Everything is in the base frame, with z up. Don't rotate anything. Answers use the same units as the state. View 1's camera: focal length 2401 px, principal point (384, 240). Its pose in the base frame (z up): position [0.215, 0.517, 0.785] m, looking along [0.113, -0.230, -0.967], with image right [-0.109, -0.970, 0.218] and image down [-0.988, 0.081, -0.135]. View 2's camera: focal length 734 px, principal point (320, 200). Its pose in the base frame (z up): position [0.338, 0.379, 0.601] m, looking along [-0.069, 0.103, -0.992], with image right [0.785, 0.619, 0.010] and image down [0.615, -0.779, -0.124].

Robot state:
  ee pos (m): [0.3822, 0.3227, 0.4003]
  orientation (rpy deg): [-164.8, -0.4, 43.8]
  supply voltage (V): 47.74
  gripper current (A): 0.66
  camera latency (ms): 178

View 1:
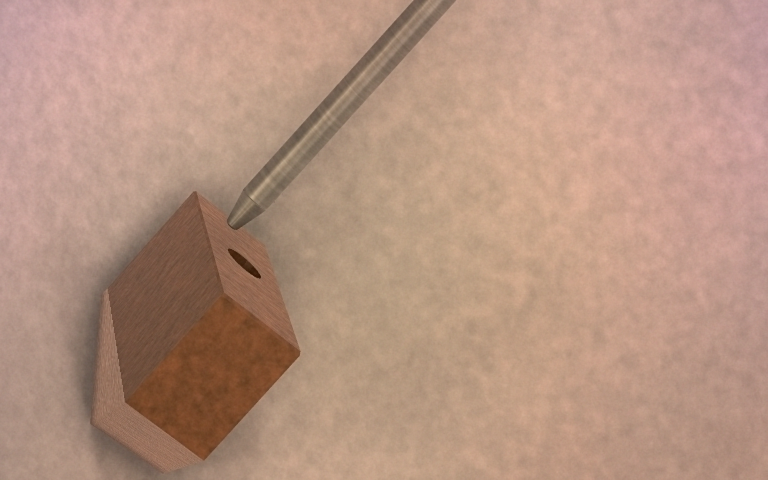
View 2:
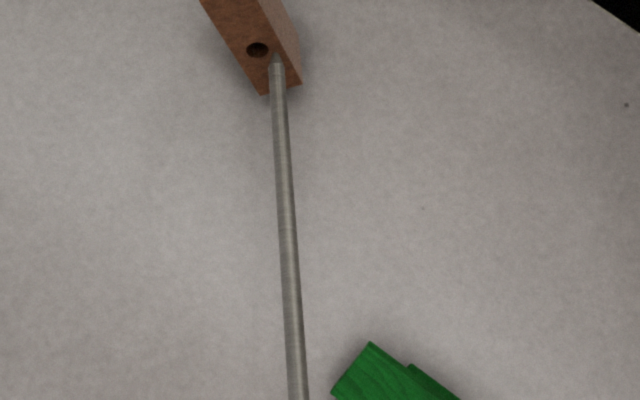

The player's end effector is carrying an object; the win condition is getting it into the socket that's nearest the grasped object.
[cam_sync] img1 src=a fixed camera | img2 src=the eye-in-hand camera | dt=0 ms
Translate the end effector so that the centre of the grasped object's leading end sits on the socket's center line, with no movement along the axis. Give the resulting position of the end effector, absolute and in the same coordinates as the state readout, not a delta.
[0.3777, 0.3176, 0.3989]

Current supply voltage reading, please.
47.74 V
